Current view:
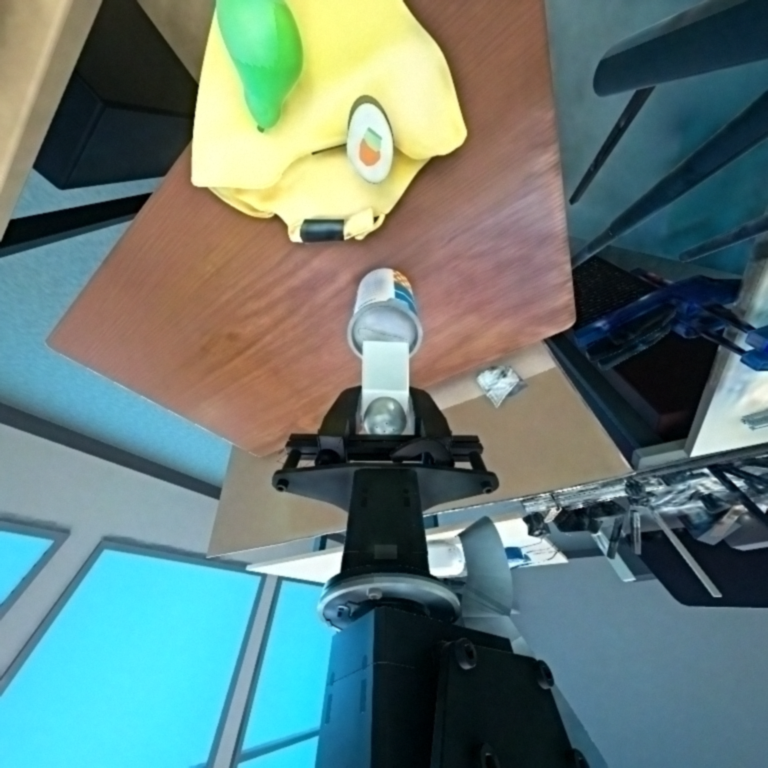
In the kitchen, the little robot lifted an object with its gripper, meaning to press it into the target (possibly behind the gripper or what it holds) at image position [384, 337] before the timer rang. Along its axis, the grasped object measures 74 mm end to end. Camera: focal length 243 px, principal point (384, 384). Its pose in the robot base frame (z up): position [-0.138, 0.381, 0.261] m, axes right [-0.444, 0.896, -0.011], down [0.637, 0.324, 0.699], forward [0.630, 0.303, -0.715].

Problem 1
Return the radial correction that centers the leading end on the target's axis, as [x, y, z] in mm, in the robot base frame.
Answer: [-2.5, -1.7, 0.0]
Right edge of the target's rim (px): (417, 338)
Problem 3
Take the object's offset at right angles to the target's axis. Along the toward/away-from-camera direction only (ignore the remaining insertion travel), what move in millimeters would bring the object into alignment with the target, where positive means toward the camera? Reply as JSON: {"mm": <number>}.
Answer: {"mm": 3.0}
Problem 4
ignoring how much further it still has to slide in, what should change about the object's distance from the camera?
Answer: make it closer
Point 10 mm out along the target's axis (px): (384, 344)
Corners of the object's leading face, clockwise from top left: (363, 339), (408, 341), (404, 380), (363, 378)
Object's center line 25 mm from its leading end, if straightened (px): (384, 382)
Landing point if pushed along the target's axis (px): (385, 340)
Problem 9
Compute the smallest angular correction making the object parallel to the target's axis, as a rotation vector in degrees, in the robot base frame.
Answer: [-3, 6, 0]
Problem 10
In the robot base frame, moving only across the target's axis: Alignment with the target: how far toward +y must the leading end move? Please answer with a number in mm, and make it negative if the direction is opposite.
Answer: -1.7
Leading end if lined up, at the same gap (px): (384, 358)
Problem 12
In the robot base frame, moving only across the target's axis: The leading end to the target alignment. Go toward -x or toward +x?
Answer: -x
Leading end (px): (384, 361)
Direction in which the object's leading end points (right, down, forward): [0.00, -0.61, 0.79]
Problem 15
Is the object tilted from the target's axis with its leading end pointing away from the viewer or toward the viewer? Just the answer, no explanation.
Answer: Away
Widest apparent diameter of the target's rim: 66 px
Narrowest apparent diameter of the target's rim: 56 px
